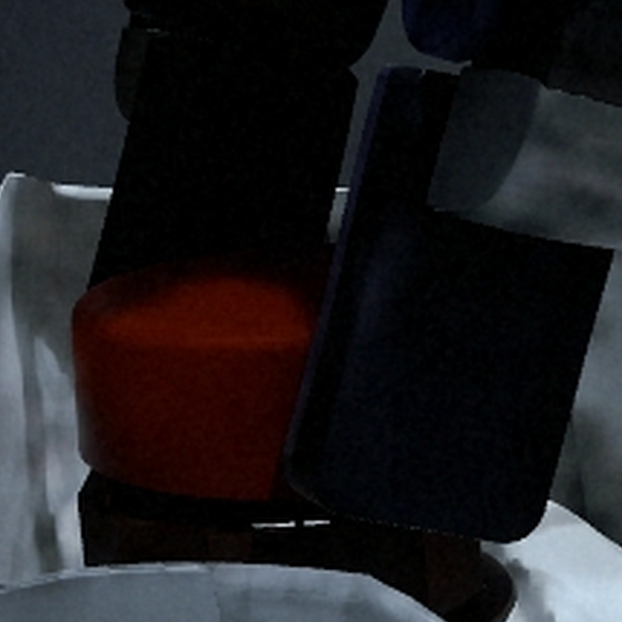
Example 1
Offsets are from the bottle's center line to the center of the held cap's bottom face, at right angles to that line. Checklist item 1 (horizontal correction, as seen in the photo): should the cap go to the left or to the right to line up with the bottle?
Left
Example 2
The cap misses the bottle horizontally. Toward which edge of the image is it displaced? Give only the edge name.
right
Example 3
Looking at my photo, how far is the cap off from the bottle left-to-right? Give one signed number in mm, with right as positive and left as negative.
+3.5 mm
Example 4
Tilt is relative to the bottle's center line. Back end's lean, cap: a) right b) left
a
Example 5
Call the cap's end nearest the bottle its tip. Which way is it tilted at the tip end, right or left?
left
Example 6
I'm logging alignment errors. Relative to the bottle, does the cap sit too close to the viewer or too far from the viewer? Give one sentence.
It sits too far from the viewer.
